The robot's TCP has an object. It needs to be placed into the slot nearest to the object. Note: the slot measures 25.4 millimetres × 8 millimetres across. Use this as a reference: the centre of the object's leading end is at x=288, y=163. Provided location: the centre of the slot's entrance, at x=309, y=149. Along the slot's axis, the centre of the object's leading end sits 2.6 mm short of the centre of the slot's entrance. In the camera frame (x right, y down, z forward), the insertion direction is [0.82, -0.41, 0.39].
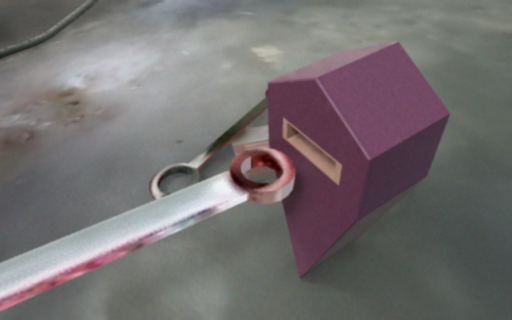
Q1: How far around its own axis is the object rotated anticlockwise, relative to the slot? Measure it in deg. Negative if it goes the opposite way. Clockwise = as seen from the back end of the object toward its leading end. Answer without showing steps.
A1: 1
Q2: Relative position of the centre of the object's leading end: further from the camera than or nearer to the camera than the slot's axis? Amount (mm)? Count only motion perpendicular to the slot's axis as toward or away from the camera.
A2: further, 14 mm
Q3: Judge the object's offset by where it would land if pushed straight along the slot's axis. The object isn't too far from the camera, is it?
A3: Yes, it is.
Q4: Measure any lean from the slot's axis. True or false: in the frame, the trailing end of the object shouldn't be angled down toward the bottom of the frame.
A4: False
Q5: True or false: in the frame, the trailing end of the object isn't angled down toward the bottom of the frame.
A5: True
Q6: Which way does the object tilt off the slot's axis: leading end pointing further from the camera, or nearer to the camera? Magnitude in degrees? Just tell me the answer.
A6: further, 3°
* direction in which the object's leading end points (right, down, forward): [0.84, -0.34, 0.43]
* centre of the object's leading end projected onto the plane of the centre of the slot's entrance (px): x=293, y=160
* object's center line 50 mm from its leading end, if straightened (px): x=166, y=227
